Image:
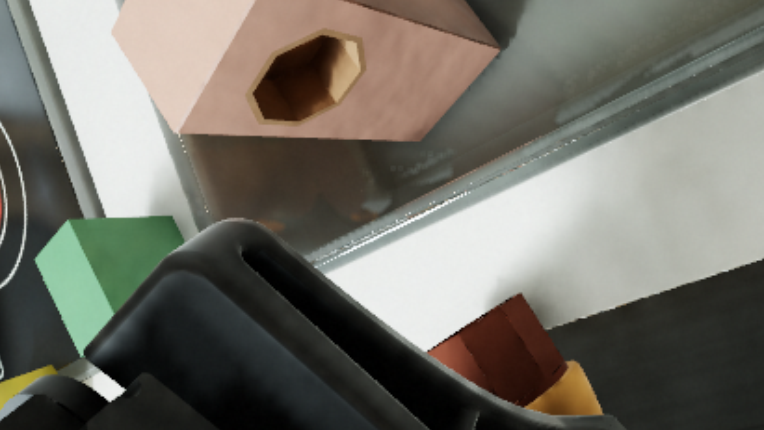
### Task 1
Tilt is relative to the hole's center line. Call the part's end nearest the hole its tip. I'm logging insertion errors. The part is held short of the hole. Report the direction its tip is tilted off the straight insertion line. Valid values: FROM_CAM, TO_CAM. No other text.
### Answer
TO_CAM
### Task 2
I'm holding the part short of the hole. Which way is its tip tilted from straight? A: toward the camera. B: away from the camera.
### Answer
A
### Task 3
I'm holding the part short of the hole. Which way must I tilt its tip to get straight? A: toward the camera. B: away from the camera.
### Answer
B
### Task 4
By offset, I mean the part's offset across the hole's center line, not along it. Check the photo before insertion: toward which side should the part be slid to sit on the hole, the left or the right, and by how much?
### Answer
The right, 2 mm
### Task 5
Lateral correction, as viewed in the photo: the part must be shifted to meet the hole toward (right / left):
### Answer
Right
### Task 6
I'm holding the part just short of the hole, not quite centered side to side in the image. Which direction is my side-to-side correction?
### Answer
Rightward.
